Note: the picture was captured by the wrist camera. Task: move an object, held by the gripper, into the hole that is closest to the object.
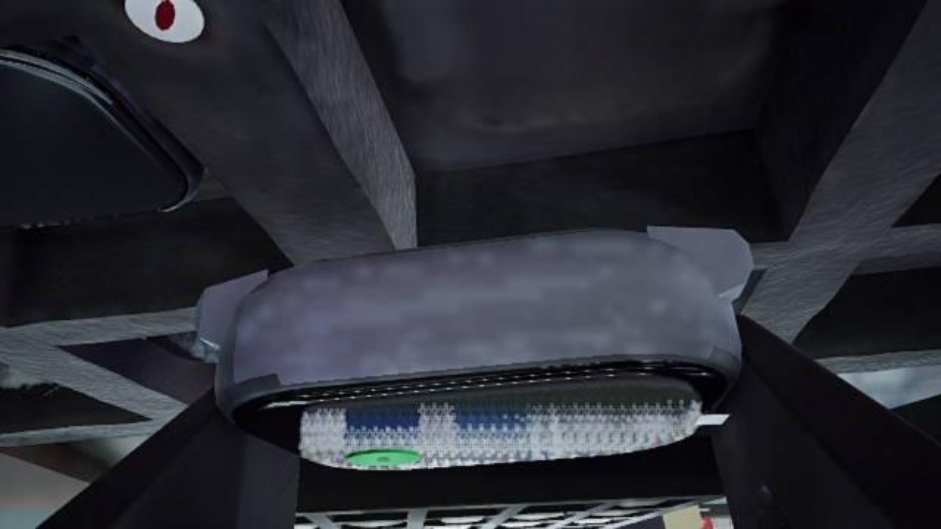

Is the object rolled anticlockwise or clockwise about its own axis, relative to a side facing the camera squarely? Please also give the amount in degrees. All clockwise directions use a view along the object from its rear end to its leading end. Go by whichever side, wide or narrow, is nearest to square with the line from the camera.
Anticlockwise, 7°
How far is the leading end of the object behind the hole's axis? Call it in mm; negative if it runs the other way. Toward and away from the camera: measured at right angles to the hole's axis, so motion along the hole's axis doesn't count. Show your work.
Leading end at (478, 299), hole at (598, 157)
Gap along the axis ≈ 17.9 mm
Pushed straight in, it lands at (470, 159)
Its miss has a component of 14.1 px toward the viewer
Scale that way ≈ 4.83 px/mm
Offset = 14.1 / 4.83 = 2.9 mm
Answer: -2.9
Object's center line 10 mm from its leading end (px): (483, 392)
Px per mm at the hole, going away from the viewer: 4.8
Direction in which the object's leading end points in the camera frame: [-0.04, -0.90, 0.44]
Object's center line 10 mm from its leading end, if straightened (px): (484, 393)
